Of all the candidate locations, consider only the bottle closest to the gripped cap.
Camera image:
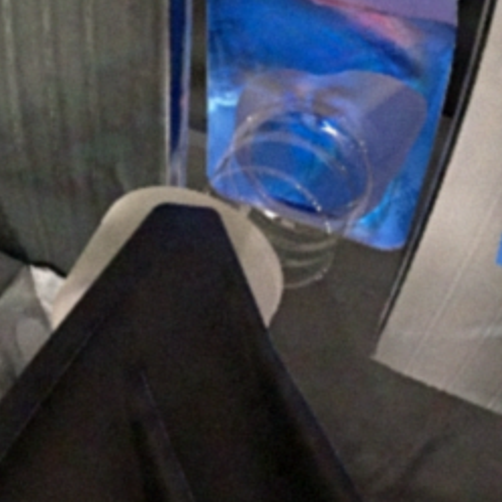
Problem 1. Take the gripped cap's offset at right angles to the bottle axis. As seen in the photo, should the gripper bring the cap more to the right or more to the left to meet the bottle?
It should bring it more to the right.
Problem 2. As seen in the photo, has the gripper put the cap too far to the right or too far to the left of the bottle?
It has put it too far to the left.
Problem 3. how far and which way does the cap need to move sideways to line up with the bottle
10.0 mm right
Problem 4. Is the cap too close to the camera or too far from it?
Too far
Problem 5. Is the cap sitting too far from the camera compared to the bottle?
Yes
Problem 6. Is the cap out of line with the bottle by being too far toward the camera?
No
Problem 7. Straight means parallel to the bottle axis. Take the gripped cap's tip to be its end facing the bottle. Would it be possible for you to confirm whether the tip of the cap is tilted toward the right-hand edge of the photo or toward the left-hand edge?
It is tilted toward the left-hand edge.
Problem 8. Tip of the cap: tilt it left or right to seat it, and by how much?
Right by 4.6°
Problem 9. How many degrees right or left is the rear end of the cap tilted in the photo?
4.6° right.
